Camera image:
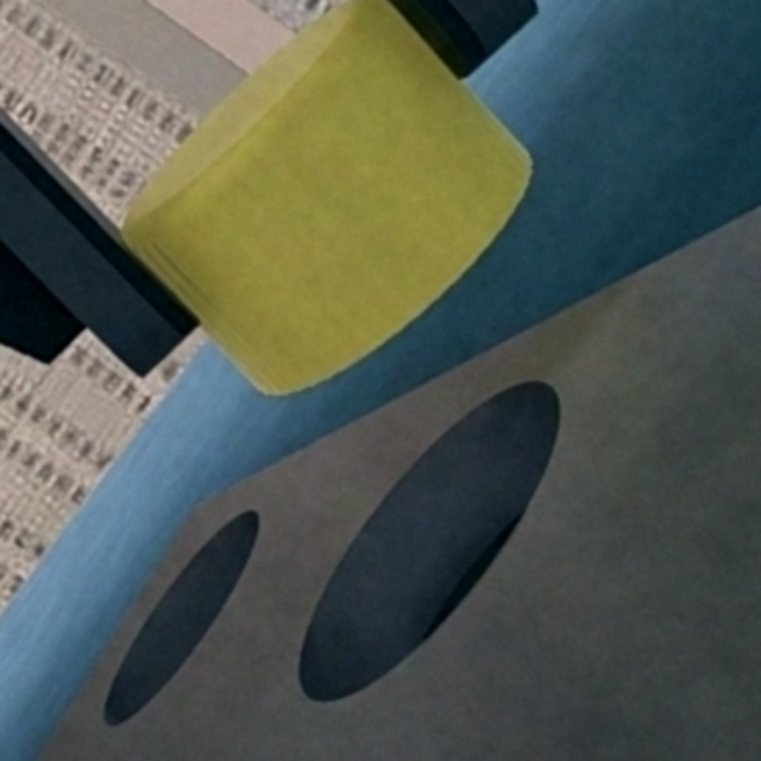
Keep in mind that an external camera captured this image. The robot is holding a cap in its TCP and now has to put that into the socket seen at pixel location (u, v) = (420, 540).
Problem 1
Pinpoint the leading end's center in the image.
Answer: (388, 274)
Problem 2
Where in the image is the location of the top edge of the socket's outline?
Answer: (546, 382)
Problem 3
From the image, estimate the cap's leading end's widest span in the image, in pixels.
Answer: 359
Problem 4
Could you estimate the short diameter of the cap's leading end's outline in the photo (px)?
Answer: 94
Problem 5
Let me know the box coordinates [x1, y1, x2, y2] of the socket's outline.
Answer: [299, 380, 560, 702]
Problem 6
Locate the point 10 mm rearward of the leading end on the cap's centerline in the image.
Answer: (312, 194)
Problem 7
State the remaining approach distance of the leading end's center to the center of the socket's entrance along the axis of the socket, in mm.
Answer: 12.1 mm
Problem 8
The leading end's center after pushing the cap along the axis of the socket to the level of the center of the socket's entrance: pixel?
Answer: (498, 352)
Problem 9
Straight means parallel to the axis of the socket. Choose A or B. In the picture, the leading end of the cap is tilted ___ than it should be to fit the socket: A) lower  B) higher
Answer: A
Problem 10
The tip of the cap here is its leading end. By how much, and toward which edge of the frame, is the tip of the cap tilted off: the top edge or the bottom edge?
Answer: 10° toward the bottom edge
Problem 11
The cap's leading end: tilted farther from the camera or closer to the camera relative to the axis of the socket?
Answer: Farther
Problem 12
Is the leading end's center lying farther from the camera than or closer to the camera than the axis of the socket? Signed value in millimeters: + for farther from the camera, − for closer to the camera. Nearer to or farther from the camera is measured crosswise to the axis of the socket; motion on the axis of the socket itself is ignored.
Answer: 15.7
